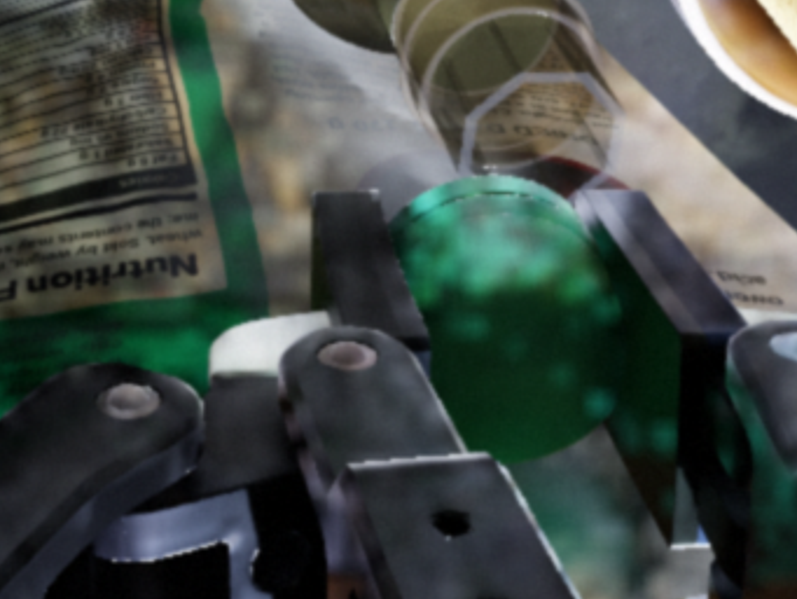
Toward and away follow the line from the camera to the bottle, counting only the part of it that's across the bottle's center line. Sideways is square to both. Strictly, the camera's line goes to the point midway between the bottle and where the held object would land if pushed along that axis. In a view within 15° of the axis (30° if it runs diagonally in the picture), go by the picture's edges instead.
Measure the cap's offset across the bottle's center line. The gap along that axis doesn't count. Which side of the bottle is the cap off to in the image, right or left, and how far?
Left, 12.3 mm
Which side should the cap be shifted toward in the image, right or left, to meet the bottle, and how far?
Right, 12.3 mm
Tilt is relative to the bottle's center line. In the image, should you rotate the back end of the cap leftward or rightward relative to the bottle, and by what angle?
Rightward, 4°
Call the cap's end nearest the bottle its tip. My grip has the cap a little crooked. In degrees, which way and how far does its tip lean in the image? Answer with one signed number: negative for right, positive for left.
-4°
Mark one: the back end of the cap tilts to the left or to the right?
left
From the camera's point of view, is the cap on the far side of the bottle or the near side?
The far side
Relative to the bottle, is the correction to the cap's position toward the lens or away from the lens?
Toward the lens
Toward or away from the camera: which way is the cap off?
Away from the camera
